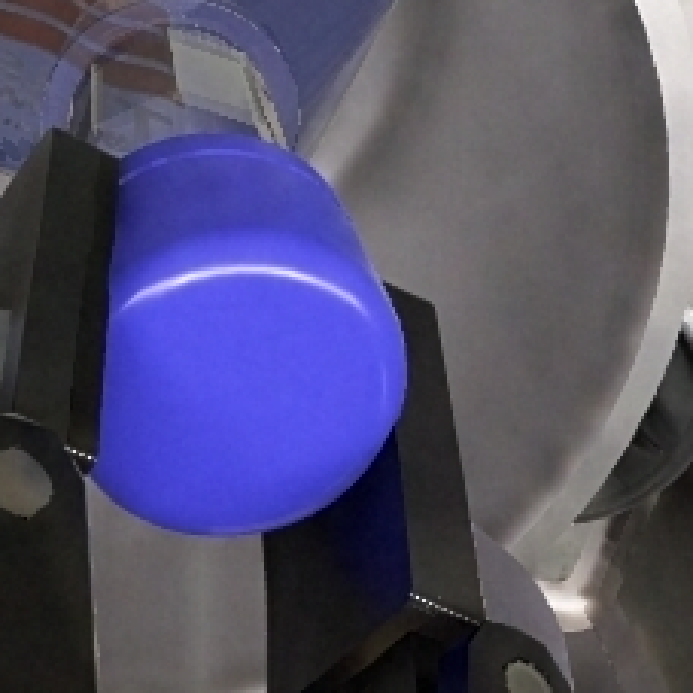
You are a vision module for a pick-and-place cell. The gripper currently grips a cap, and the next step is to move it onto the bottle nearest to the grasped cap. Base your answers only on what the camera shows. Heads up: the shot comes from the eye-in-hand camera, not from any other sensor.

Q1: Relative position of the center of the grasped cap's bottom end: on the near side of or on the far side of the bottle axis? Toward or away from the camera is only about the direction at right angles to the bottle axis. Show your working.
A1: Leading end at [203, 275], bottle at [181, 200]
Gap along the axis ≈ 11.8 mm
Pushed straight on, it lands at [194, 221]
Its miss has a component of 22.0 px to the far side
Scale that way ≈ 8.21 px/mm
Offset = 22.0 / 8.21 = 2.7 mm
Final answer: far side
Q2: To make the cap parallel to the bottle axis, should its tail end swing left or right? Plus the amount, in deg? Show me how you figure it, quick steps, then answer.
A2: Leading end at [203, 275]
20 mm back along its center line: [236, 388]
If it were straight, that would be at [221, 390]
The difference has a component of 14.9 px right
At about 11.43 px/mm, that's 14.9 / 11.43 = 1.3 mm
Its tail end leans asin(1.3 / 20) = 4° that way, so its leading end points left
Final answer: 4° left
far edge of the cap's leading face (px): [223, 406]
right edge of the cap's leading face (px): [355, 247]
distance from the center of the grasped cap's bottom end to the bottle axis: 2.9 mm
